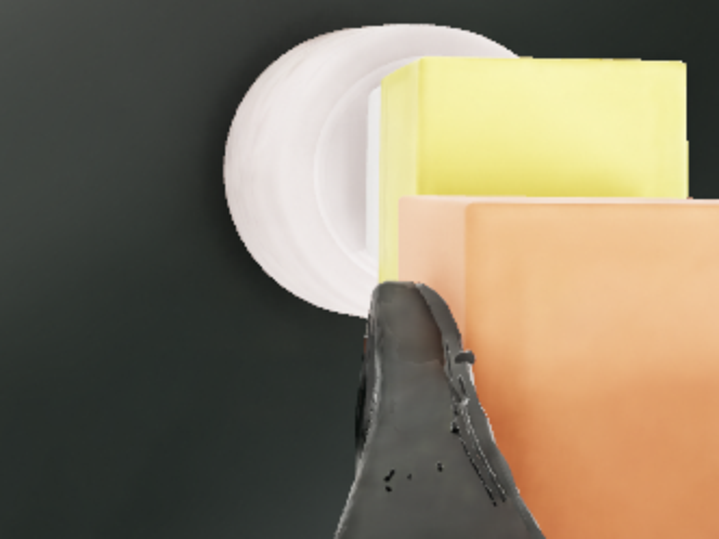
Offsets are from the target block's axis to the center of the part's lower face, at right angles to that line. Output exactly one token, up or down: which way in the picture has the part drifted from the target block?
down

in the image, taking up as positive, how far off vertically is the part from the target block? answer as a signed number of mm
-18.2 mm
